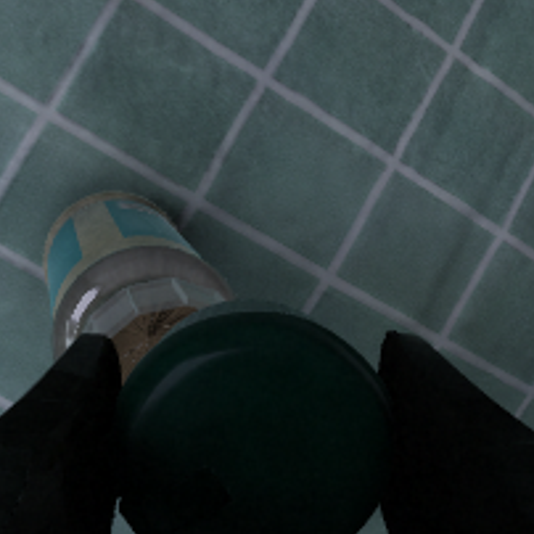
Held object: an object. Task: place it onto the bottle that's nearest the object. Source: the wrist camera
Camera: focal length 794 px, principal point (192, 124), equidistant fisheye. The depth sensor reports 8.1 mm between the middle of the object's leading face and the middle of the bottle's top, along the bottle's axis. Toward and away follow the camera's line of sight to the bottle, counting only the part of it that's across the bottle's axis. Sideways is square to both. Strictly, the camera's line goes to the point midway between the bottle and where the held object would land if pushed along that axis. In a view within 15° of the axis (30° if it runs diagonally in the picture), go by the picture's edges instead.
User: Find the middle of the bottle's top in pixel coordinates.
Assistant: (176, 391)
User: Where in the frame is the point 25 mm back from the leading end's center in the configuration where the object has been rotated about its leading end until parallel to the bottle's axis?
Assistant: (301, 481)
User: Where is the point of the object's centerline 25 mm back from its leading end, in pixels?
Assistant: (248, 468)
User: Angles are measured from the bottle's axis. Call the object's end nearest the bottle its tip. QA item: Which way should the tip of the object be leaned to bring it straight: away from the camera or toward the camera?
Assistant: The tip should be leaned 12.0° toward the camera.
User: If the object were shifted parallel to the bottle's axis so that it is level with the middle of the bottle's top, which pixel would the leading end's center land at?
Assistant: (234, 385)
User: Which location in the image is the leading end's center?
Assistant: (248, 404)
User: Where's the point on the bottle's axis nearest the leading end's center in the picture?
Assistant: (186, 411)
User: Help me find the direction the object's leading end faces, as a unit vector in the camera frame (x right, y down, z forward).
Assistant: [0.07, 0.03, 1.00]
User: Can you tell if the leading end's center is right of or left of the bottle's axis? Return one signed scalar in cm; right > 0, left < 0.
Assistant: 0.85
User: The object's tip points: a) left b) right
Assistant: b
